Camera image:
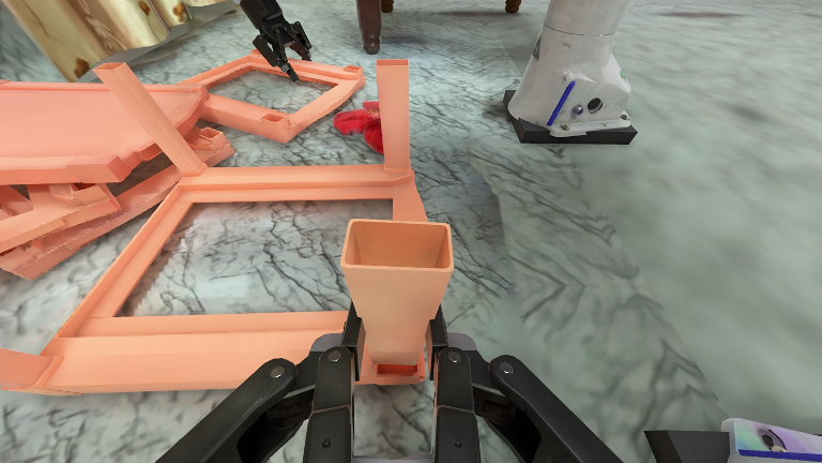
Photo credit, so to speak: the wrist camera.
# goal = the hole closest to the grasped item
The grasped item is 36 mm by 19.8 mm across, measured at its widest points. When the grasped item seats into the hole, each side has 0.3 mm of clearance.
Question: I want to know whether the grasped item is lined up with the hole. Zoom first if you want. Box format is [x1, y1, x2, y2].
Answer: [320, 260, 470, 410]
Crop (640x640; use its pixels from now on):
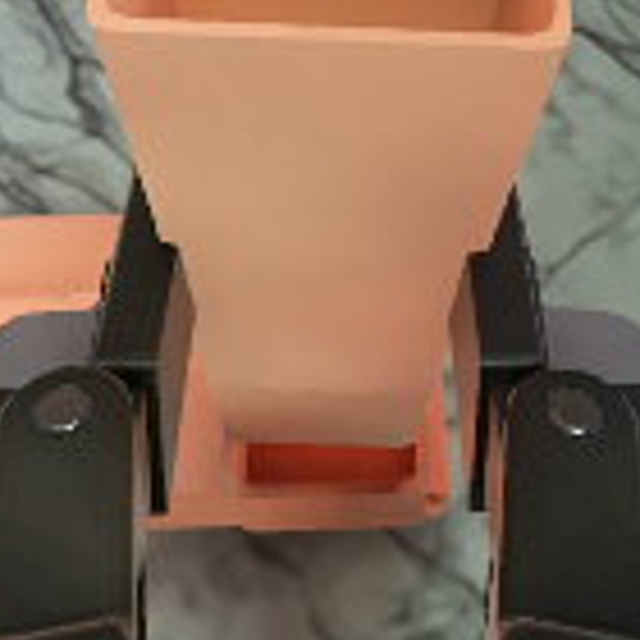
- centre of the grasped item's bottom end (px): [322, 387]
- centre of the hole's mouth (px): [325, 427]
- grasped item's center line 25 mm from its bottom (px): [323, 354]
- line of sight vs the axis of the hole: 12.2°
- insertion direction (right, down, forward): [0.00, 0.62, 0.78]
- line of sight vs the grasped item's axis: 12.0°

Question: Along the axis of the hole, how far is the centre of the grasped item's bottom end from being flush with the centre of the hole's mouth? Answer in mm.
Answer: Can't tell exactly from nearly end-on: about 1 to 26 mm. A look from the side would settle it.
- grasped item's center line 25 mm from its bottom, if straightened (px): [315, 350]

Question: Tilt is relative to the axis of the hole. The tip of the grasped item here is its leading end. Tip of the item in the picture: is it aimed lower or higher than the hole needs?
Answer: higher

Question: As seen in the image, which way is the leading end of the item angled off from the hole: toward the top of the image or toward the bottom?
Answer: top

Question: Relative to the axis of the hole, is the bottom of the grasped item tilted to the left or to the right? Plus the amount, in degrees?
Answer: 3.2° left

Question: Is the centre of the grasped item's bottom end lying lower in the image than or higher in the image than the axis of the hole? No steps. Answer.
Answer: higher
